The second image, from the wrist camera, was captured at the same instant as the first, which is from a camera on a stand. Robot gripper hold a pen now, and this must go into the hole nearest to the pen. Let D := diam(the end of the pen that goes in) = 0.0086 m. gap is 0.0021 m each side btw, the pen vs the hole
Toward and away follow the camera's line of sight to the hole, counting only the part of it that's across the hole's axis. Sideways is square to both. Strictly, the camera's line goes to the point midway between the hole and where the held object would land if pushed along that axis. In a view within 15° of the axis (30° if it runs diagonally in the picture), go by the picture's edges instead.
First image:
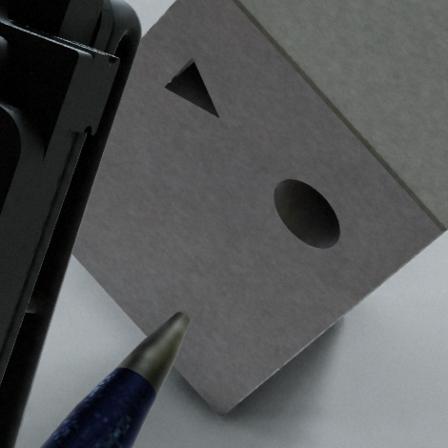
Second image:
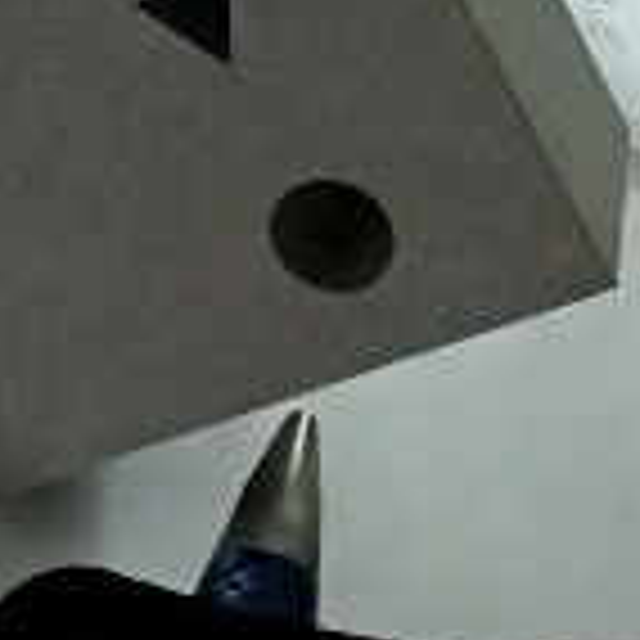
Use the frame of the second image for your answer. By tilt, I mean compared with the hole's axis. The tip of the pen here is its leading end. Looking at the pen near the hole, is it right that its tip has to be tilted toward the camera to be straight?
No
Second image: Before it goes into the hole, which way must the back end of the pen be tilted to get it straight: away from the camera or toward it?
The back end must be tilted 7° toward the camera.
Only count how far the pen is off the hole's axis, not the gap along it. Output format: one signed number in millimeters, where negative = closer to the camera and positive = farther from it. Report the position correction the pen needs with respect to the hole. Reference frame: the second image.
7
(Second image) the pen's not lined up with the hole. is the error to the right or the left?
to the right
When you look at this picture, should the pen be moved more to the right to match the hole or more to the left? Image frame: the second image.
left
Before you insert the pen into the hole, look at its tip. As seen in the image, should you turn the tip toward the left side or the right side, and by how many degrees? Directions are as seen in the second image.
The right side, 7 degrees
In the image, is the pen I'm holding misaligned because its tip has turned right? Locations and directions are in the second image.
No
